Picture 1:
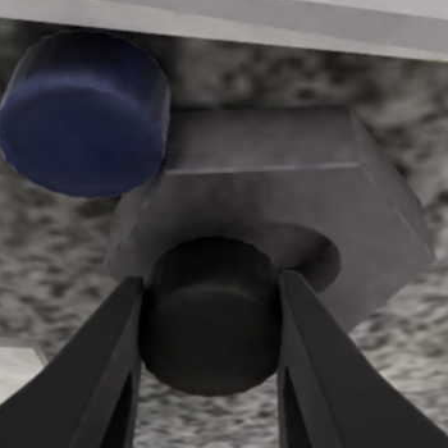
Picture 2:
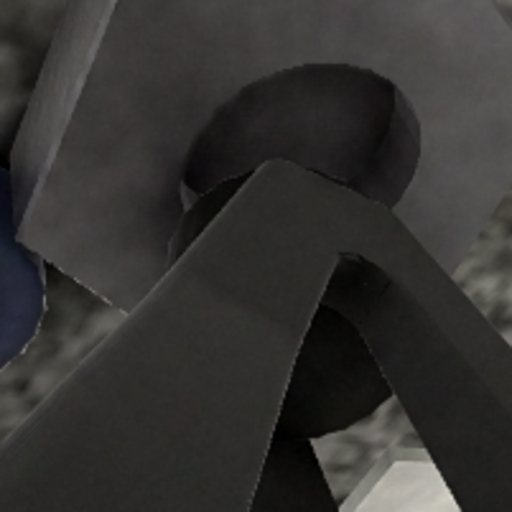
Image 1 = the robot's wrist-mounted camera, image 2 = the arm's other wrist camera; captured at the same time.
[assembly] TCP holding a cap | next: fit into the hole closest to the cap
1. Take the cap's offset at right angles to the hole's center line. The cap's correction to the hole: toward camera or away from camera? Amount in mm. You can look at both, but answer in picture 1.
Toward camera, 1.4 mm.

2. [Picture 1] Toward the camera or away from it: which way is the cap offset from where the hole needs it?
Away

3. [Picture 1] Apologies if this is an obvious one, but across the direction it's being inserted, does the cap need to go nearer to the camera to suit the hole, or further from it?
nearer

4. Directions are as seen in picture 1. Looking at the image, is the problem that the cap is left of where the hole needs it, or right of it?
It's left of it.

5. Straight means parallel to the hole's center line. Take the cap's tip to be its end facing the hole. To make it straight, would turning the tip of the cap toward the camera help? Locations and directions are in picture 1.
Yes

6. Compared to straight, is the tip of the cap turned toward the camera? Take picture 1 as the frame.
No

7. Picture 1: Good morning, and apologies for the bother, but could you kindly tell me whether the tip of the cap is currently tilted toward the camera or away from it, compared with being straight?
Away
